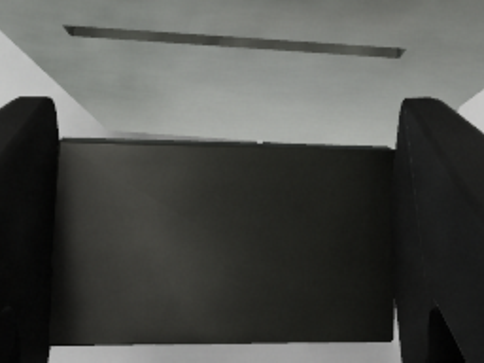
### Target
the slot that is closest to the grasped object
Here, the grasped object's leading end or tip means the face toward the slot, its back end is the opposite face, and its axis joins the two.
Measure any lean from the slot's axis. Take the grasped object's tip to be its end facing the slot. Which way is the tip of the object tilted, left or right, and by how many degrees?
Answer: Left, 1.6 degrees

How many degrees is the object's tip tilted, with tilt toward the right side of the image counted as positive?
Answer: -1.6°

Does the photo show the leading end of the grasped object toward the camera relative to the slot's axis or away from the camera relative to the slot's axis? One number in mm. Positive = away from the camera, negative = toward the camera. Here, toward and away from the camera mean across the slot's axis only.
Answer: 0.0

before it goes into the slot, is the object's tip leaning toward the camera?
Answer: yes

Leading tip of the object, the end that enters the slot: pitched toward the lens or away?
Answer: Toward the lens

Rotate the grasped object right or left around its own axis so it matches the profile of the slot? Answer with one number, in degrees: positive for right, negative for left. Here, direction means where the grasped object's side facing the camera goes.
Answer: -10.7

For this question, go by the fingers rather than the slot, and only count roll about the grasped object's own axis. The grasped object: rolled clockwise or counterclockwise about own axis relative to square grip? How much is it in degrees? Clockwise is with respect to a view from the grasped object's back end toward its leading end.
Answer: clockwise, 9.7 degrees
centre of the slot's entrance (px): (233, 42)
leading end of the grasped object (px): (231, 143)
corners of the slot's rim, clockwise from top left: (61, 25), (407, 48), (399, 58), (70, 36)
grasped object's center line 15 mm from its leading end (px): (222, 336)
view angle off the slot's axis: 76.5 degrees
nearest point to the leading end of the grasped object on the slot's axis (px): (226, 142)
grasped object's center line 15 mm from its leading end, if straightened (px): (216, 346)
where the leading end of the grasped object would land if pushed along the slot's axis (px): (239, 42)
